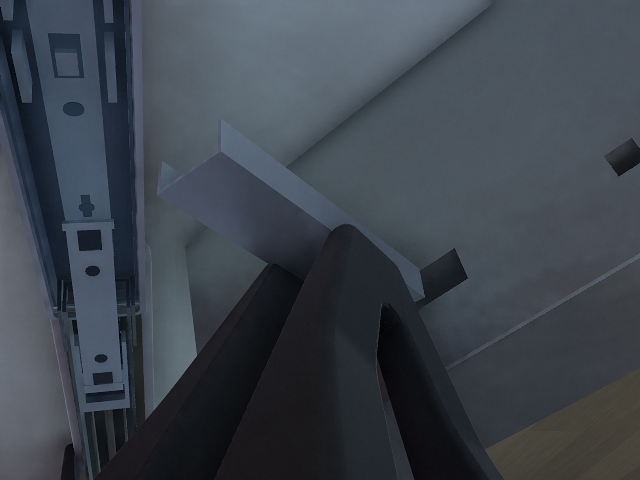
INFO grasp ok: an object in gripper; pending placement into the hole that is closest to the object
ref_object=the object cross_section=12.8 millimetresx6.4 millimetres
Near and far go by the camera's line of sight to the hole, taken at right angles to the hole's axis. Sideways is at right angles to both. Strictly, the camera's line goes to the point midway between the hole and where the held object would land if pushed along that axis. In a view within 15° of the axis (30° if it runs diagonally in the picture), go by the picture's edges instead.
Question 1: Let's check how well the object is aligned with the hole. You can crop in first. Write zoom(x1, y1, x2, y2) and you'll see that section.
zoom(240, 130, 550, 440)
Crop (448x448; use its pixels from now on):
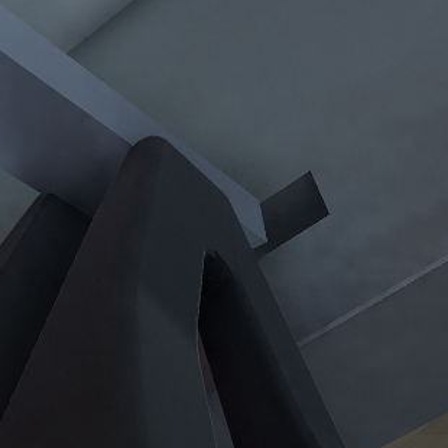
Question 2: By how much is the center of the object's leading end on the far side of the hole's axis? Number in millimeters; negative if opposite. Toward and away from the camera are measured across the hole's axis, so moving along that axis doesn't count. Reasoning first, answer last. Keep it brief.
Leading end at (221, 241), hole at (275, 220)
Gap along the axis ≈ 4.3 mm
Pushed straight in, it lands at (239, 252)
Its miss has a component of 11.5 px to the far side
Scale that way ≈ 5.94 px/mm
Offset = 11.5 / 5.94 = 1.9 mm
So: 1.9
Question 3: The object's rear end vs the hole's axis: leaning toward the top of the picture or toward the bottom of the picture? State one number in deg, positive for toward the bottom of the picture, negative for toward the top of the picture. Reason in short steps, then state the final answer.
Leading end at (221, 241)
30 mm back along its center line: (67, 136)
If it were straight, that would be at (68, 140)
The difference has a component of 3.4 px toward the top of the picture
At about 9.09 px/mm, that's 3.4 / 9.09 = 0.4 mm
Its rear end leans asin(0.4 / 30) = 1° that way, so its leading end points toward the bottom of the picture
So: -1
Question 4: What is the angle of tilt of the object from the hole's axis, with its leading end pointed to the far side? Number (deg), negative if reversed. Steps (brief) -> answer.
If it were straight, the object would be seen about 42° from end-on
It's seen about 43° from end-on
Its rear end leans 43 - 42 = 1° to the far side, so its leading end points to the near side
So: -1
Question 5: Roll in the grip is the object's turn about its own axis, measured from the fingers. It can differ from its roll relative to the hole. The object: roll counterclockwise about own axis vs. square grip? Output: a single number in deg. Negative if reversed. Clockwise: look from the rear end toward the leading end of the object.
1
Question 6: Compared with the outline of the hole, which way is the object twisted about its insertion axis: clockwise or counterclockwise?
It's twisted clockwise.
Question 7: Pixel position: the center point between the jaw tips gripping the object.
(133, 193)
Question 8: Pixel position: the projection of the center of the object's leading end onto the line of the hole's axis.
(258, 207)
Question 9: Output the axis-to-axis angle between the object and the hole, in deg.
1 degree
